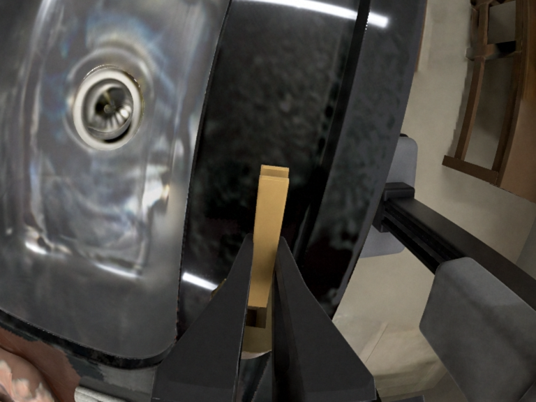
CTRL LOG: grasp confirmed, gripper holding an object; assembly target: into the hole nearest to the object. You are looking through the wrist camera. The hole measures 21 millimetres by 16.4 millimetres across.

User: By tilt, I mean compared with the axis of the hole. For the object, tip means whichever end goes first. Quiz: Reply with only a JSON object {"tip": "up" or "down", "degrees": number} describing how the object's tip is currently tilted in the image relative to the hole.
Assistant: {"tip": "down", "degrees": 15}
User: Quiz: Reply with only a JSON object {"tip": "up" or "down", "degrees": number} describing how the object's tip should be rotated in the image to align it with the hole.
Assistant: {"tip": "up", "degrees": 15}
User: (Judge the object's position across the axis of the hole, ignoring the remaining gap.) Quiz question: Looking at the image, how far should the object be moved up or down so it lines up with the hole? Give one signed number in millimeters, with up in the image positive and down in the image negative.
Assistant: -3.7 mm
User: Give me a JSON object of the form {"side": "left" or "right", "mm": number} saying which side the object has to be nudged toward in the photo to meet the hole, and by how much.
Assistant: {"side": "right", "mm": 1.8}
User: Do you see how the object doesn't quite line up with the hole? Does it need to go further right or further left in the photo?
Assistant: It needs to go further right.
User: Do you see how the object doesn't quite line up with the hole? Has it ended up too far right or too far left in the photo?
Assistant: It's ended up too far left.
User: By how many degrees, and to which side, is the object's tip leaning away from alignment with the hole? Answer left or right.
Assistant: 8 degrees, right
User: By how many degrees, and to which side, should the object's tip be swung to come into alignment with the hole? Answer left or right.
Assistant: 8 degrees, left
